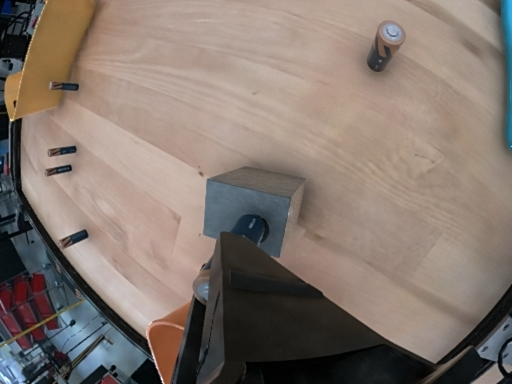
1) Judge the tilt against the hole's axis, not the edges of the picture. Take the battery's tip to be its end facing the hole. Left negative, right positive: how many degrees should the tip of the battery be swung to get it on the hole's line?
6°
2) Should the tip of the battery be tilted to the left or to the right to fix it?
The tip should be tilted to the right.
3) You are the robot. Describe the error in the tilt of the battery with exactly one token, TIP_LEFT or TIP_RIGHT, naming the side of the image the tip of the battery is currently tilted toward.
TIP_LEFT
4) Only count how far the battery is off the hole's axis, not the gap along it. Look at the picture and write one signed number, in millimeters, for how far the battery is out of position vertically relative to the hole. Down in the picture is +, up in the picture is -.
-3 mm
